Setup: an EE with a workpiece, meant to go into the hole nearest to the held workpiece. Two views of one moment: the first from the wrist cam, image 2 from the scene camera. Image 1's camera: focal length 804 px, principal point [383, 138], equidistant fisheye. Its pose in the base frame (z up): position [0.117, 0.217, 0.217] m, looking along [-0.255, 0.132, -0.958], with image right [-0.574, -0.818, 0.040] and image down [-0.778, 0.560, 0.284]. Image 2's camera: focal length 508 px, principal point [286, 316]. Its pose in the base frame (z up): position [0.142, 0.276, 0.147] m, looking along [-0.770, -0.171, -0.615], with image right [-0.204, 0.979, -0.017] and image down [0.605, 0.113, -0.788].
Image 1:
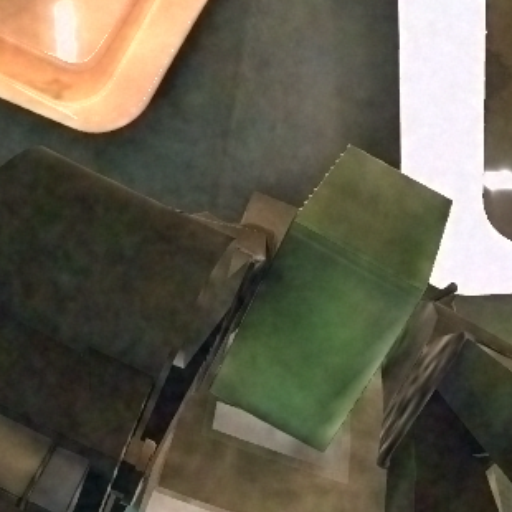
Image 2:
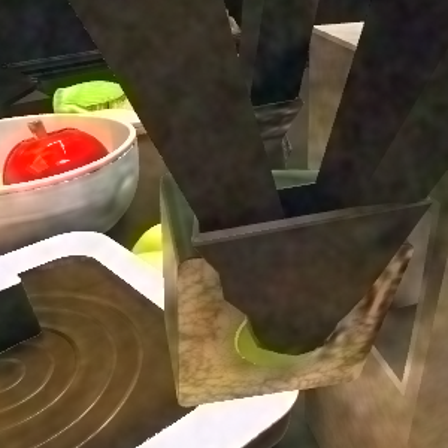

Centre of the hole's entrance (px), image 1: [284, 387]
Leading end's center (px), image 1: [294, 367]
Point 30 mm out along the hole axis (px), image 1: [346, 255]
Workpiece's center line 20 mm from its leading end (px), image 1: [339, 287]
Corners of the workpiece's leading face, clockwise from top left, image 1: [274, 292], [367, 343], [320, 457], [205, 394]
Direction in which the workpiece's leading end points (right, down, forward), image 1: [-0.44, 0.83, 0.35]
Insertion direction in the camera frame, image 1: [-0.40, 0.88, 0.24]
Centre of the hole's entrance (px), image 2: [385, 277]
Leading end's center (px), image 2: [361, 281]
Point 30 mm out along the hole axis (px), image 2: [240, 309]
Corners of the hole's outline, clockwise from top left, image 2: [367, 162], [433, 215], [402, 384], [353, 318]
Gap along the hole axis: 5 mm
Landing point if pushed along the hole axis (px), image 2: [385, 276]
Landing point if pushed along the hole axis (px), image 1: [284, 388]
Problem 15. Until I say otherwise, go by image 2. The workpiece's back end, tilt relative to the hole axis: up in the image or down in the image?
Up
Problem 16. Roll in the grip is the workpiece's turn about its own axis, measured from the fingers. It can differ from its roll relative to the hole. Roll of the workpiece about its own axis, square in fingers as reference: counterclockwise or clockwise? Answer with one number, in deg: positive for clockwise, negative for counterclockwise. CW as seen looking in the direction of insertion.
9
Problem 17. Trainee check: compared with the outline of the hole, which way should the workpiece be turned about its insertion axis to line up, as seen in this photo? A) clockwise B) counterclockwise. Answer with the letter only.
B
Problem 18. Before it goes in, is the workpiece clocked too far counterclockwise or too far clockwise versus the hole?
clockwise
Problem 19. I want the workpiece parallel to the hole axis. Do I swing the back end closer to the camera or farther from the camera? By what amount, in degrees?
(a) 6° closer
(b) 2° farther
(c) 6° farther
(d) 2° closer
b
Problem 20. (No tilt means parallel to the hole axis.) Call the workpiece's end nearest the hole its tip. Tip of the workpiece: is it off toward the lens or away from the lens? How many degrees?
Away from the lens, 2°
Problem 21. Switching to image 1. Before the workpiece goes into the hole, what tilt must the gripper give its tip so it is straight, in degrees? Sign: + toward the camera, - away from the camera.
+6°
